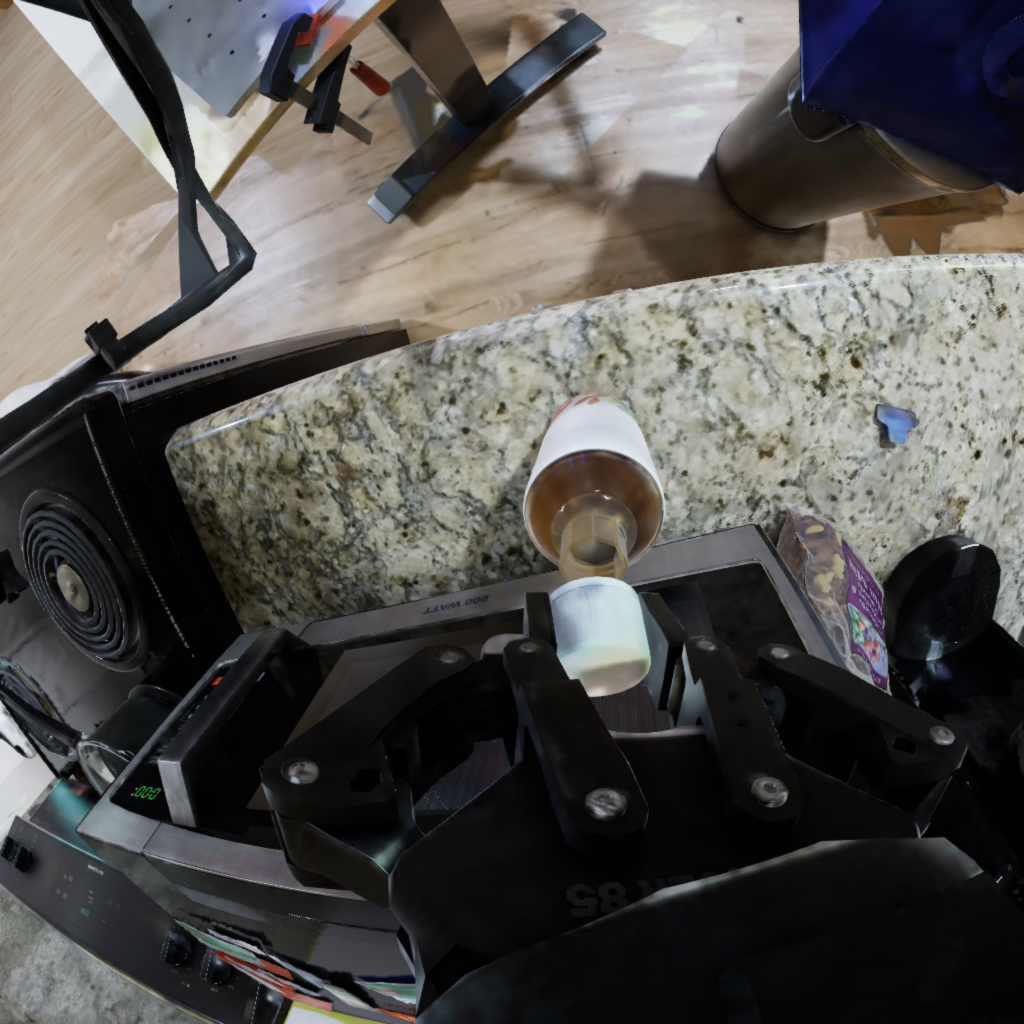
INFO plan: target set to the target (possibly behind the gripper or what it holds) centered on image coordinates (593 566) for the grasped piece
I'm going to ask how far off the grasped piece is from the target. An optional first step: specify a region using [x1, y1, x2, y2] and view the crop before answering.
[490, 460, 760, 730]
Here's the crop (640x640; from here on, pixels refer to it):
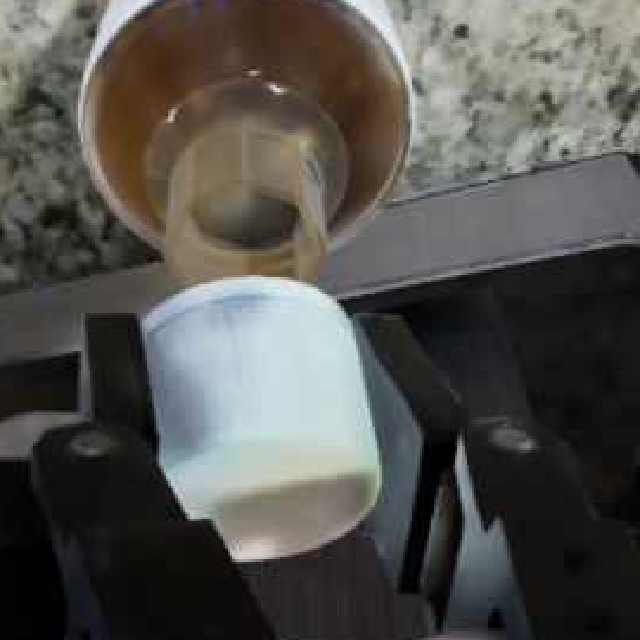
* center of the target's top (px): (245, 252)
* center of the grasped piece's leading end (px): (241, 351)
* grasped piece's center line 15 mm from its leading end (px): (251, 444)
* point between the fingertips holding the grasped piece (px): (235, 378)
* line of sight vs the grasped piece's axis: 52.3°
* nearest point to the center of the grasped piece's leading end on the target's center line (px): (244, 353)
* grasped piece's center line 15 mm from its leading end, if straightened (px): (241, 417)
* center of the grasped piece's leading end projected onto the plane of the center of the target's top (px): (242, 251)

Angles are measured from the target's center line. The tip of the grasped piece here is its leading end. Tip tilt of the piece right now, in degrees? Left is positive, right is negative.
+5.4°

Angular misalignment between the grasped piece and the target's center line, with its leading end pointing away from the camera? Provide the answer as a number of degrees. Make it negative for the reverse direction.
-19.0

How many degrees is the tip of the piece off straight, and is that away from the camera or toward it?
19.0°, toward the camera
